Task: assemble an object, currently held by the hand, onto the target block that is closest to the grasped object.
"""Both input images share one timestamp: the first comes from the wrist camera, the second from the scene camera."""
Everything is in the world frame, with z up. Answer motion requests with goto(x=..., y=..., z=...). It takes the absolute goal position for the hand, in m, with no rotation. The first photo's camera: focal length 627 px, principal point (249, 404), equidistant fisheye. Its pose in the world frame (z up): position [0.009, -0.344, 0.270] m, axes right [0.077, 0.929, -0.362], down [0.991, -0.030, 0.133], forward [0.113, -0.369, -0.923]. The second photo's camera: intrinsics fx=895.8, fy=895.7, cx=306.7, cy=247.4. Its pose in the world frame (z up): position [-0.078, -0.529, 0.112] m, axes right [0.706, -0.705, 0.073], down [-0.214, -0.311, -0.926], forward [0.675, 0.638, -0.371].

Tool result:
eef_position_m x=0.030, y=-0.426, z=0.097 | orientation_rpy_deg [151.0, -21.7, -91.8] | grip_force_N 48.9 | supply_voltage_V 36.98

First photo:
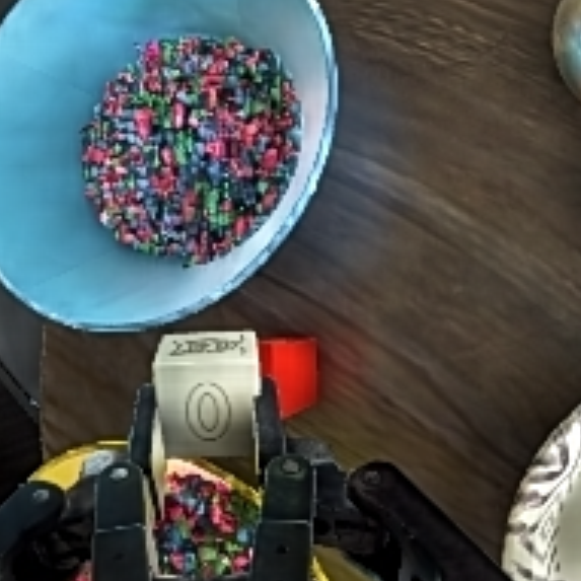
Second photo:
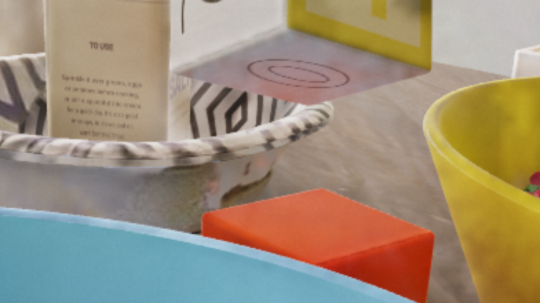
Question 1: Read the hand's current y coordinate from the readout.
-0.426 m
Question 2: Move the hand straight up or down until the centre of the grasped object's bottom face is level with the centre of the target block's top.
goto(x=0.030, y=-0.426, z=0.072)
